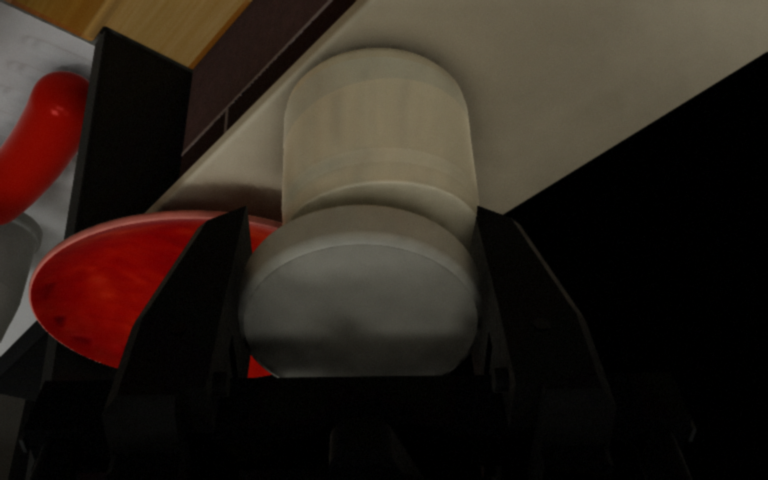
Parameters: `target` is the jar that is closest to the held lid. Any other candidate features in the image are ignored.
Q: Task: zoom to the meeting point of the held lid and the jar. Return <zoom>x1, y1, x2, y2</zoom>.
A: <zoom>180, 70, 590, 480</zoom>
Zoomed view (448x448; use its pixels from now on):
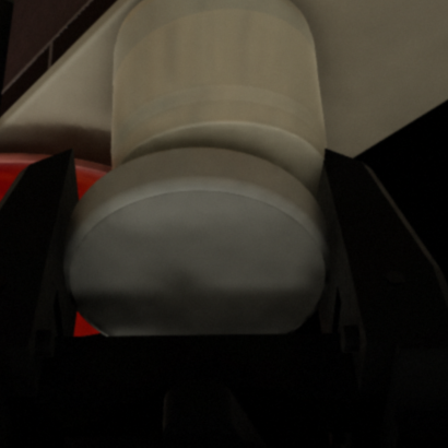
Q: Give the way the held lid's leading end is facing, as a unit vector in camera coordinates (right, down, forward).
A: [-0.03, -0.68, 0.73]
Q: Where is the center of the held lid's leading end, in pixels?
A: [197, 244]
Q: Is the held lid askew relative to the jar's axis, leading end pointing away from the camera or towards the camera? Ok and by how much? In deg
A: Away, 14 deg
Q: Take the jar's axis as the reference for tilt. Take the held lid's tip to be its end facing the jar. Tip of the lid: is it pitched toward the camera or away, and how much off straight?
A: Away, 14°
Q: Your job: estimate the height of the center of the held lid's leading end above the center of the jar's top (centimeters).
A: 1.09 cm
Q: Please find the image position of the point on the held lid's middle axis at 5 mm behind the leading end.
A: [197, 265]
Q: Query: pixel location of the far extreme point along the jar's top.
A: [221, 243]
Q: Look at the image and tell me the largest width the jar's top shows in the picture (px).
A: 217 px
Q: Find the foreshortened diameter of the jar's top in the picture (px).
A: 117 px
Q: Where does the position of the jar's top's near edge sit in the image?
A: [219, 122]
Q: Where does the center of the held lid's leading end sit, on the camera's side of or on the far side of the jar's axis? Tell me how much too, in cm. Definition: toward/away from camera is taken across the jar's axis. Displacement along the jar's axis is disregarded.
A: Far side, 0.04 cm
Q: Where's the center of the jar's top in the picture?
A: [220, 189]
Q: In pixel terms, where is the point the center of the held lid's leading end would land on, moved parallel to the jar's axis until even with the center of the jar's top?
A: [196, 191]
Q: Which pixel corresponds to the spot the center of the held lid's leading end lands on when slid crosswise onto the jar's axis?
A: [223, 242]
